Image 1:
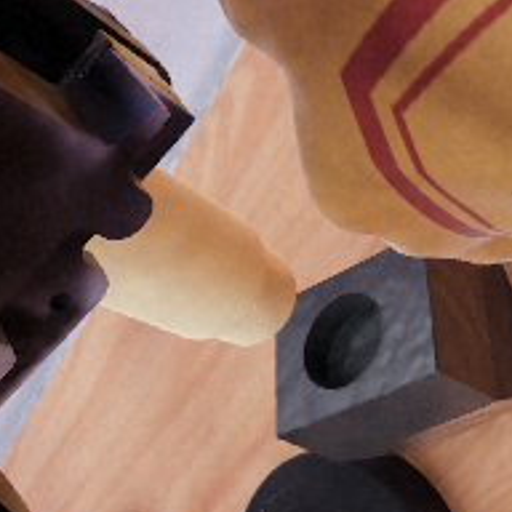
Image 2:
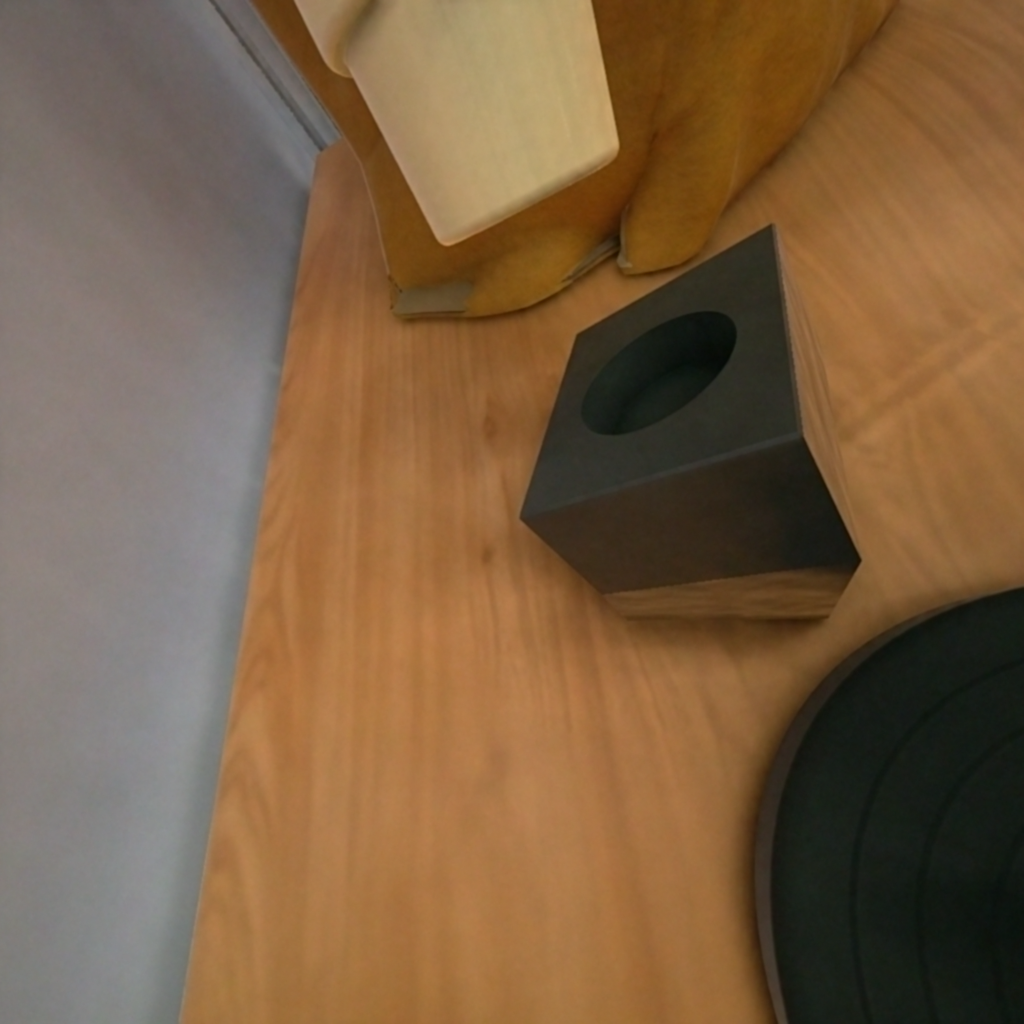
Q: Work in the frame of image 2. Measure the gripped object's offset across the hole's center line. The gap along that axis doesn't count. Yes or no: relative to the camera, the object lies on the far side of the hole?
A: No
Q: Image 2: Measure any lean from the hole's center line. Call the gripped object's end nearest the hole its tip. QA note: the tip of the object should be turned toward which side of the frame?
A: Right
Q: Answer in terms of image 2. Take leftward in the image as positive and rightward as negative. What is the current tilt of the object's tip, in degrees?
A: 15°
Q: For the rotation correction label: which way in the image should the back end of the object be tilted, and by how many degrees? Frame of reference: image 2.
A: Left, 15°
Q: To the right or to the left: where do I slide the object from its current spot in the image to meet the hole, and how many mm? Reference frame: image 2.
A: To the right, 1.5 mm
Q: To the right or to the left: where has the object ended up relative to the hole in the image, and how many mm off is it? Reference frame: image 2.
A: To the left, 1.5 mm
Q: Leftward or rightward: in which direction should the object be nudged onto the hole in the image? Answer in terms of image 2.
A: Rightward
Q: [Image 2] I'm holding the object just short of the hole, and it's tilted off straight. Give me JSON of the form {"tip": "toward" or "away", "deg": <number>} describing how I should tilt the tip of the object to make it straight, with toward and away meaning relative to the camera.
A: {"tip": "away", "deg": 7}
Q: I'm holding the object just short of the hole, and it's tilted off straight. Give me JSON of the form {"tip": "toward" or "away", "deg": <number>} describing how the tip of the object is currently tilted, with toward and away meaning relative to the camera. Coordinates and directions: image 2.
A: {"tip": "toward", "deg": 7}
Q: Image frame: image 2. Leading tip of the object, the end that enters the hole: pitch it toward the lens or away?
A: Away
